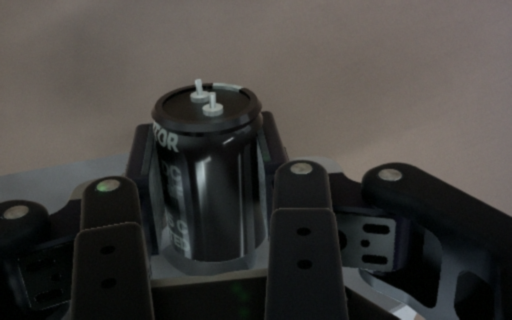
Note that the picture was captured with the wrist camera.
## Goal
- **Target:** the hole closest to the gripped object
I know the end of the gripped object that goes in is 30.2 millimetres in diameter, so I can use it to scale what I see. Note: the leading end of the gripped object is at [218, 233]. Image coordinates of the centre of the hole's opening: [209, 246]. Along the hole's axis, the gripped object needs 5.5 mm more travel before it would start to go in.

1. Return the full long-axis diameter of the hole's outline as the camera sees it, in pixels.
100 px

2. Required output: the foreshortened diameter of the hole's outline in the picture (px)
63 px

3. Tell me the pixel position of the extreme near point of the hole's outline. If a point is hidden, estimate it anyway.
[201, 279]

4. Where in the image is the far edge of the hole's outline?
[216, 217]

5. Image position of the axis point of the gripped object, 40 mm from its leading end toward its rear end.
[207, 115]

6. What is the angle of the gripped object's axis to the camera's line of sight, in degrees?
53.6°

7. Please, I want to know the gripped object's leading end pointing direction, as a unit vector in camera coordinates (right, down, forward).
[0.04, 0.87, 0.49]

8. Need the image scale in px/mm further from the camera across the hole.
2.0

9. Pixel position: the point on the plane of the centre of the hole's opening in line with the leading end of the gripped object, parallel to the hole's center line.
[215, 246]

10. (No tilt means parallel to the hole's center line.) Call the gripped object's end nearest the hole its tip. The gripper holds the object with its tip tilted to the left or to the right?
The tip is tilted to the right.
